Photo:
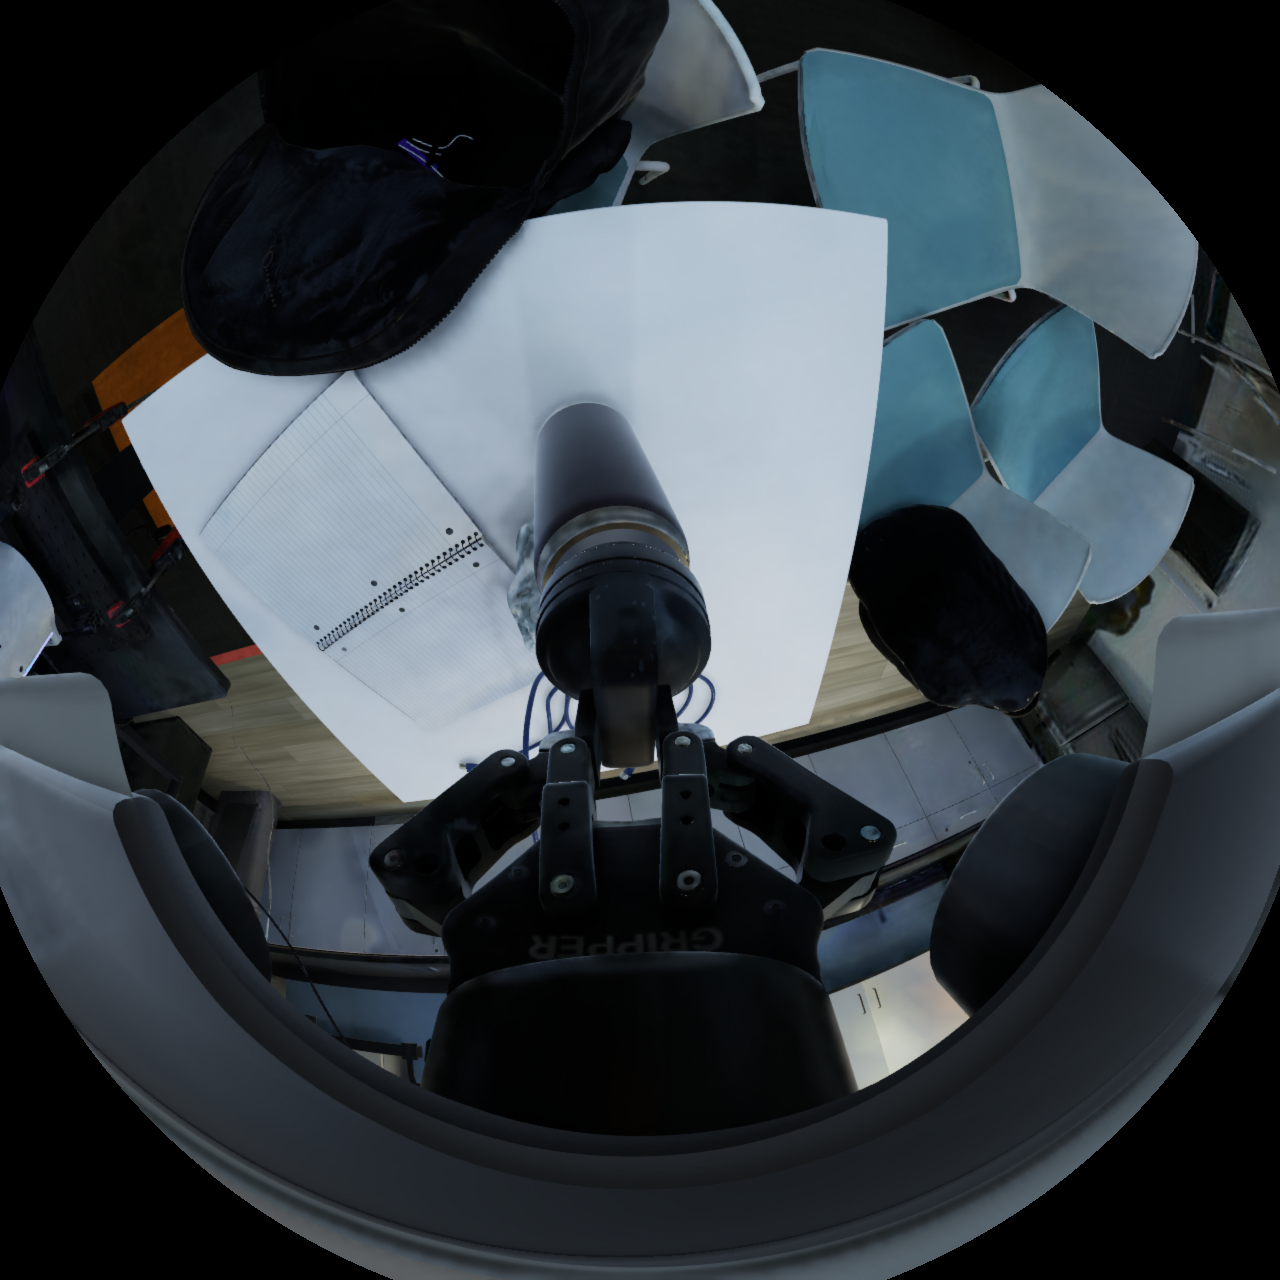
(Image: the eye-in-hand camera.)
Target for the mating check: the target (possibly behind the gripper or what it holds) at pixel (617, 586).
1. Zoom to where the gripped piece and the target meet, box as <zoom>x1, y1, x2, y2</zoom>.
<zoom>450, 480, 810, 840</zoom>
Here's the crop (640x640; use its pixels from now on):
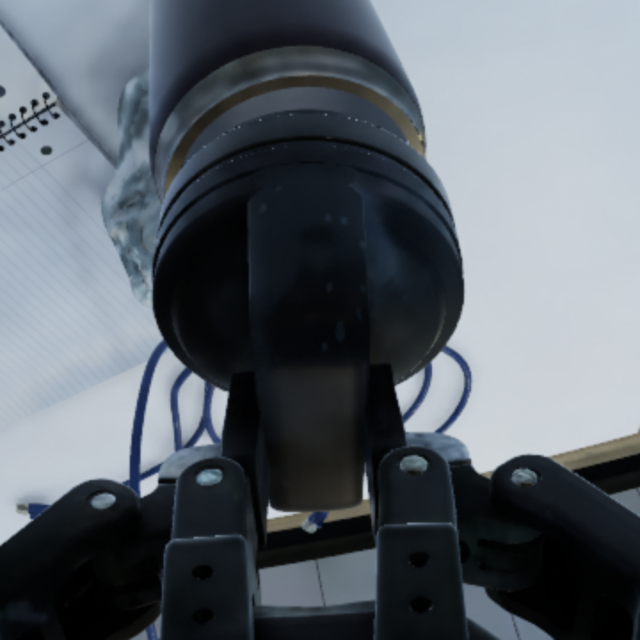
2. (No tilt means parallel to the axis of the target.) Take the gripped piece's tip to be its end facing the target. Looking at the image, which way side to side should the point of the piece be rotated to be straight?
Left
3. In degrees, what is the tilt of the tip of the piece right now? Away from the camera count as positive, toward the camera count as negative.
+1.8°
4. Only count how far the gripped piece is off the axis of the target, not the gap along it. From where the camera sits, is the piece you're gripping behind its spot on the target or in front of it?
In front
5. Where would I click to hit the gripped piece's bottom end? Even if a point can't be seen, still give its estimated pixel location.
(305, 217)
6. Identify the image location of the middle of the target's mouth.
(297, 189)
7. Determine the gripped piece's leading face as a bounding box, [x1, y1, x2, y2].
[178, 109, 432, 307]
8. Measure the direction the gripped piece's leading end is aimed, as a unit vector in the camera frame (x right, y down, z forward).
[-0.05, -0.70, 0.72]
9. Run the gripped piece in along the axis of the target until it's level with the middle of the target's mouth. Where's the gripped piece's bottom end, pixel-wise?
(295, 175)
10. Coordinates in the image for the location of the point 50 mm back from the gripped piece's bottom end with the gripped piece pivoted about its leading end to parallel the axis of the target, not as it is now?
(338, 357)
